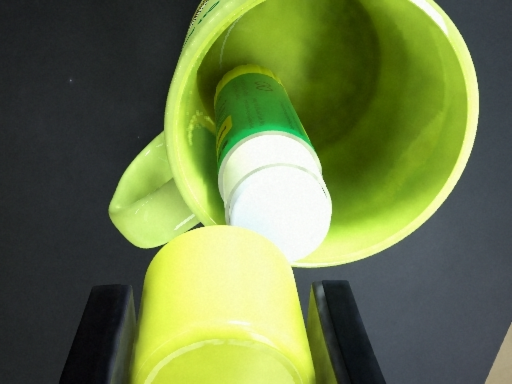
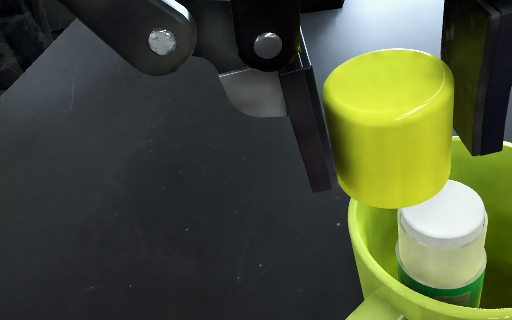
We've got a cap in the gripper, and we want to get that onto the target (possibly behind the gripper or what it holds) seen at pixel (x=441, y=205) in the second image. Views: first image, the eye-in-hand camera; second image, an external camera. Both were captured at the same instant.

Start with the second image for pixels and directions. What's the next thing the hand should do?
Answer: Move the cap 13.9 mm right and 6.8 mm to the far side. Then push it straight on.
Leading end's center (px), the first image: (219, 290)
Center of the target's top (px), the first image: (281, 222)
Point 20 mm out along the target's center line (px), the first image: (291, 267)
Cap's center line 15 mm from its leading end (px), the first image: (221, 339)
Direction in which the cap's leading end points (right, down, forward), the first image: [-0.07, -0.44, 0.90]
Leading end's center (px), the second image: (390, 166)
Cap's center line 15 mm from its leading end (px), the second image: (387, 126)
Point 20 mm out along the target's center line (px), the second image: (442, 160)
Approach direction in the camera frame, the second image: [0.26, 0.72, 0.64]
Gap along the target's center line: 24.2 mm
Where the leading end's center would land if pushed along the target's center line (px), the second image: (394, 220)
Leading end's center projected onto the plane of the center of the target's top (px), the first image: (218, 232)
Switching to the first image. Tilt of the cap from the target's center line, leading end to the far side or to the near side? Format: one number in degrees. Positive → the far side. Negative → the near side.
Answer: -1
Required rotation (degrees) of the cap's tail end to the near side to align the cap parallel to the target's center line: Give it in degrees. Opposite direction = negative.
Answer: +1
